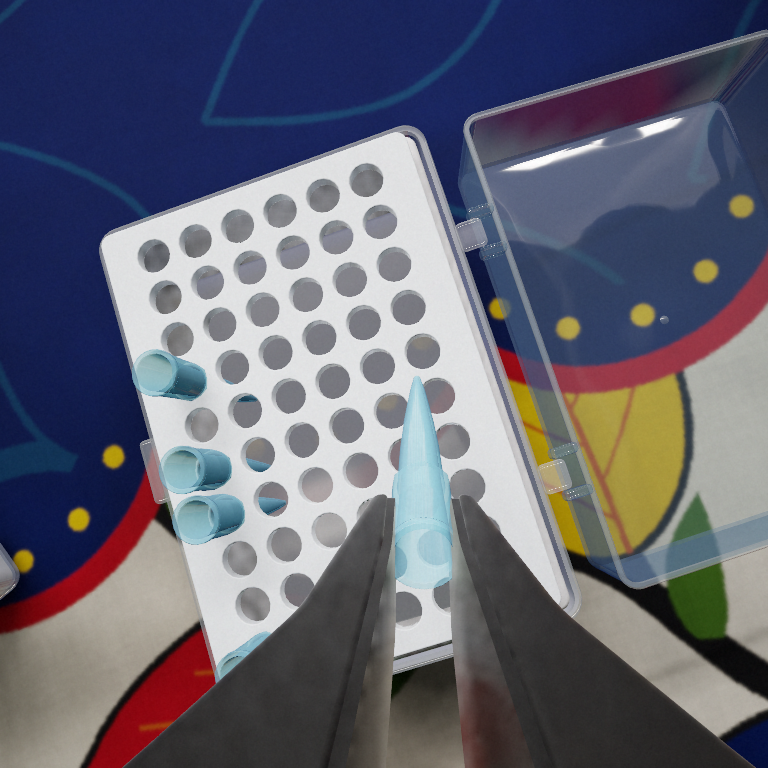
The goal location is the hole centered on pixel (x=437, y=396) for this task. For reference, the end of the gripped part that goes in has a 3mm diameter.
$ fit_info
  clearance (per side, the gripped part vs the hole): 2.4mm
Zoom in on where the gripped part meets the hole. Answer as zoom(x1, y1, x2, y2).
zoom(330, 260, 510, 440)
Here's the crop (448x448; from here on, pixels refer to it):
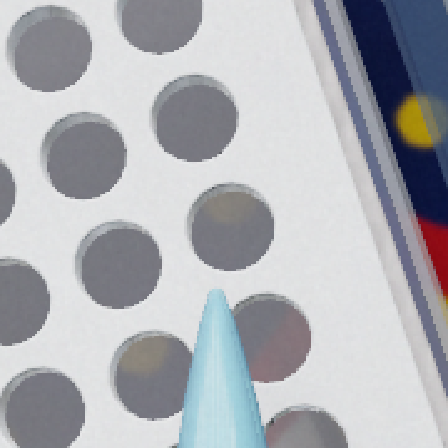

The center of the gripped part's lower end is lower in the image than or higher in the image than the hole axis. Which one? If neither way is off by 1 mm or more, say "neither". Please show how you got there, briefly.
Leading end at (216, 295), hole at (266, 338)
Gap along the axis ≈ 6.9 mm
Pushed straight in, it lands at (222, 304)
Its miss has a component of 34.7 px up in the image
Scale that way ≈ 11.23 px/mm
Offset = 34.7 / 11.23 = 3.1 mm
Final answer: Higher

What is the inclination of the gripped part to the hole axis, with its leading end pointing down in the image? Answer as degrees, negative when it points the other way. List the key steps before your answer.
Leading end at (216, 295)
30 mm back along its center line: (221, 429)
If it were straight, that would be at (181, 248)
The difference has a component of 177.0 px down in the image
At about 14.14 px/mm, that's 177.0 / 14.14 = 12.5 mm
Its top leans asin(12.5 / 30) = 25° that way, so its leading end points up in the image
Final answer: -25

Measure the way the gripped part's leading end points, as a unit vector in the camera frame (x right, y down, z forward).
[0.03, -0.32, 0.95]

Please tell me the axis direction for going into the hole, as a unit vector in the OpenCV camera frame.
[0.12, 0.10, 0.99]
